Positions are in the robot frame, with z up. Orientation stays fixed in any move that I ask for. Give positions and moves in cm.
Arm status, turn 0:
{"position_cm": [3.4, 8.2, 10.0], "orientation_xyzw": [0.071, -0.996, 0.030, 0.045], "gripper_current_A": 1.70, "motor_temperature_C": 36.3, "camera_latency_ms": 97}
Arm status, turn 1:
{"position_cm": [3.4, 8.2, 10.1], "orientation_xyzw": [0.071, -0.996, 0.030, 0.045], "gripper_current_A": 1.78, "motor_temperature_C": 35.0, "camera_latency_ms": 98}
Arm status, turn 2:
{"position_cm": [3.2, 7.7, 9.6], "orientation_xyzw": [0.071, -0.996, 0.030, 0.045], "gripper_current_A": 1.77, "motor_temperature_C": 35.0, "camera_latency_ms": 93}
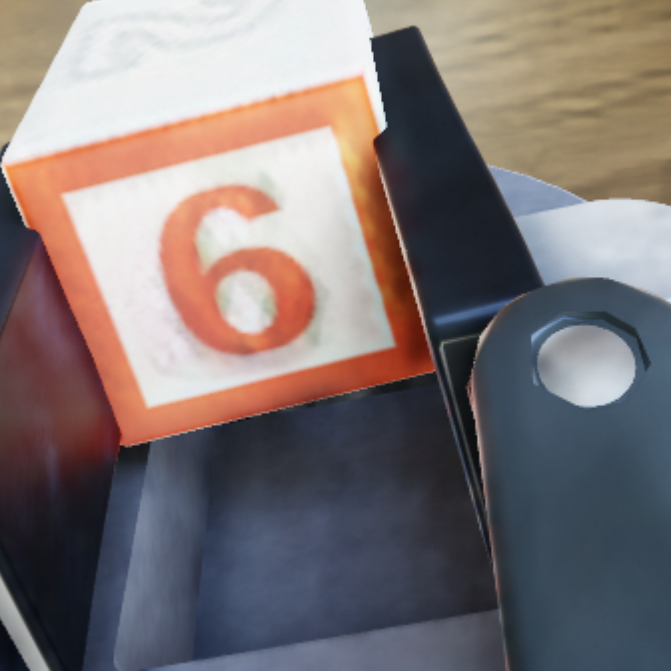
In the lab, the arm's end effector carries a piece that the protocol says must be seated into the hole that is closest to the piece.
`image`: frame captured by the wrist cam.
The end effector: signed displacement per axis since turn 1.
[-0.2, -0.5, -0.5]
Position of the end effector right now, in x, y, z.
[3.2, 7.7, 9.6]
